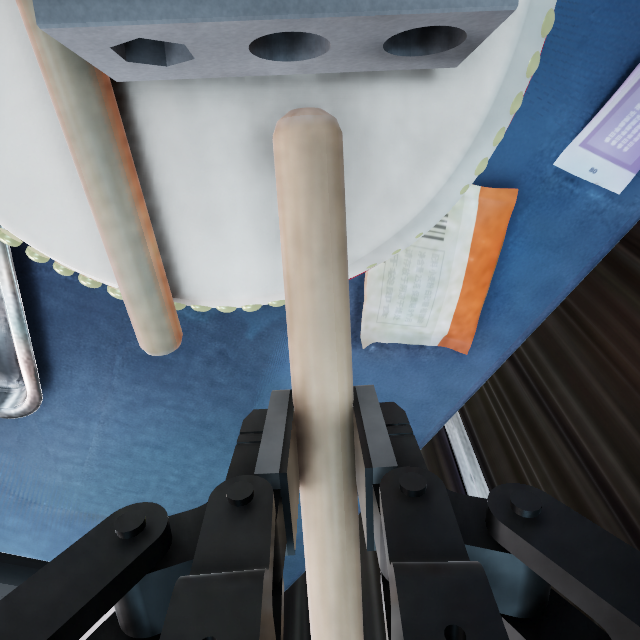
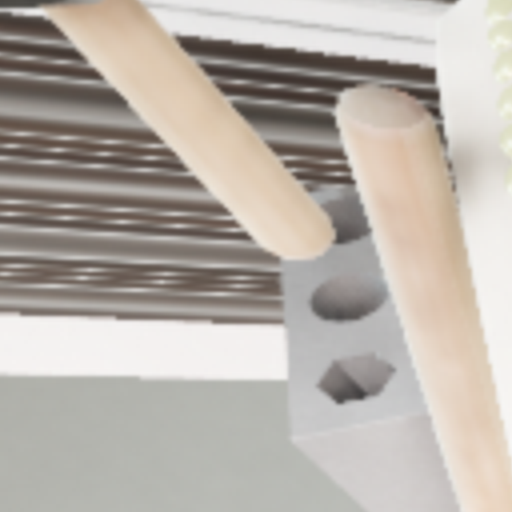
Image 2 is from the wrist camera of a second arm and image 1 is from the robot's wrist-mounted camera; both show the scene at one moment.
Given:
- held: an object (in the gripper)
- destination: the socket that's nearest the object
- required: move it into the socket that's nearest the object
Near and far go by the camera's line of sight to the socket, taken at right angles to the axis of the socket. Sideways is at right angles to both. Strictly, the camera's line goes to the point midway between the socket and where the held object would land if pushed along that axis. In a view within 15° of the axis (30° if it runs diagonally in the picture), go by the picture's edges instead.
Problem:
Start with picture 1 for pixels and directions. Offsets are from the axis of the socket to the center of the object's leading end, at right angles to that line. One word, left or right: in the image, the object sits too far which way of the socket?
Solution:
right
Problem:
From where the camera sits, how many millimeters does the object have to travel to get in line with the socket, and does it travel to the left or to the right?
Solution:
2.8 mm, to the left
